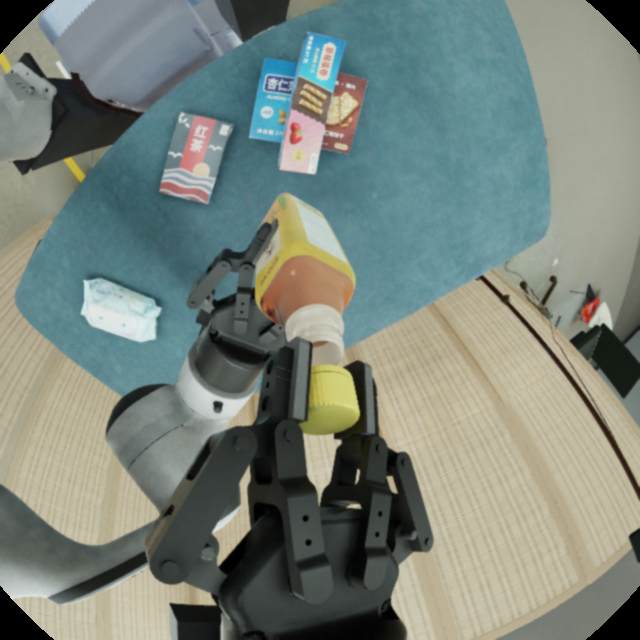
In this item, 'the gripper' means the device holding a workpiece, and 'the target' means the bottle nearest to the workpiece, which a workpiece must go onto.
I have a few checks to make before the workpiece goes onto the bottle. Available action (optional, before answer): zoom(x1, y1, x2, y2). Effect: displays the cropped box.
zoom(260, 320, 380, 440)
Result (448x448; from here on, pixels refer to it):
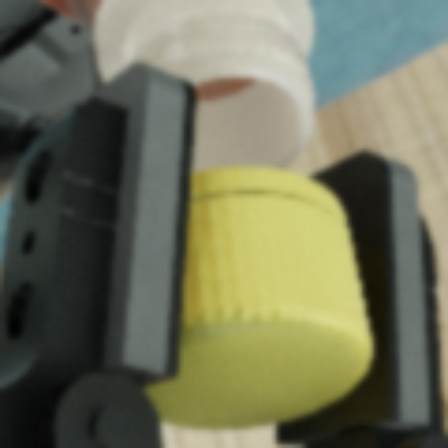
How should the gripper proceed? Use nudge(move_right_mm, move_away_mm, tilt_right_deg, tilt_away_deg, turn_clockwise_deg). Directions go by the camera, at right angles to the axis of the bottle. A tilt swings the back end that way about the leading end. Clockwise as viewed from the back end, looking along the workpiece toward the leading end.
nudge(3.0, -1.2, 4, -4, 0)
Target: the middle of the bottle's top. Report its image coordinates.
[226, 134]
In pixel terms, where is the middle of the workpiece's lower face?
[226, 235]
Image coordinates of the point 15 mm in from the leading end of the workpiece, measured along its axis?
[240, 337]
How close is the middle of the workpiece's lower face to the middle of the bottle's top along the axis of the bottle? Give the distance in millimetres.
16 mm
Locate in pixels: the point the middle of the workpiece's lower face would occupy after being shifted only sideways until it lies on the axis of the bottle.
[248, 225]
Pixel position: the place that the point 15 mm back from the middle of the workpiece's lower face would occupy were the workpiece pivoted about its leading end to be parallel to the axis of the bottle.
[247, 331]
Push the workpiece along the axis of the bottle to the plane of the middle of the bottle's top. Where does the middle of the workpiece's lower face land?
[206, 144]
